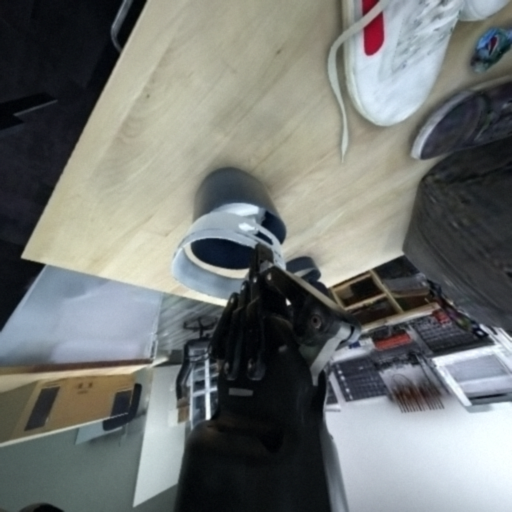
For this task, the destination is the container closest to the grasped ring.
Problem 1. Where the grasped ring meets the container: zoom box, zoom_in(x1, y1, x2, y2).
zoom_in(110, 100, 320, 310)
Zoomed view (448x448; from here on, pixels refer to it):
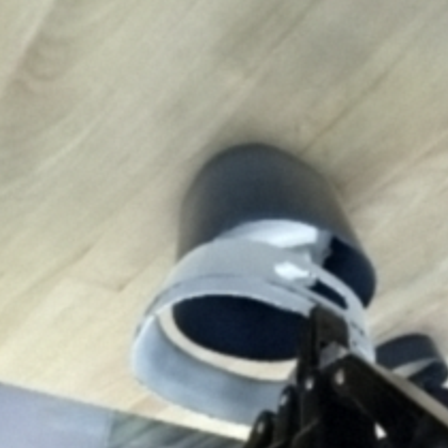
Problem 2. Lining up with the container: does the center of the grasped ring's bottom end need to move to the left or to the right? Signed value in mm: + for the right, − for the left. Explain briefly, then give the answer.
Leading end at (261, 325), container at (278, 305)
Gap along the axis ≈ 18.7 mm
Pushed straight in, it lands at (258, 304)
Its miss has a component of 19.6 px to the left
Scale that way ≈ 1.44 px/mm
Offset = 19.6 / 1.44 = 13.6 mm
Final answer: 13.6
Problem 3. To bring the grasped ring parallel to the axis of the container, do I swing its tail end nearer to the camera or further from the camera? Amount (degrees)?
2 deg further
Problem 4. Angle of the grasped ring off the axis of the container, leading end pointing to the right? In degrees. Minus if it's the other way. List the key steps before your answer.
Leading end at (261, 325)
30 mm back along its center line: (255, 363)
If it were straight, that would be at (266, 363)
The difference has a component of 11.6 px to the left
At about 1.67 px/mm, that's 11.6 / 1.67 = 6.9 mm
Its tail end leans asin(6.9 / 30) = 13° that way, so its leading end points to the right
Final answer: 13
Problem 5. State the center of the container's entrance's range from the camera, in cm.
24.4 cm
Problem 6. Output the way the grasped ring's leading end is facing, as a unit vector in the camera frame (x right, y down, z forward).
[0.03, -0.77, 0.64]
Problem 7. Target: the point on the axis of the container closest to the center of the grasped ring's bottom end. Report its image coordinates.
(282, 325)
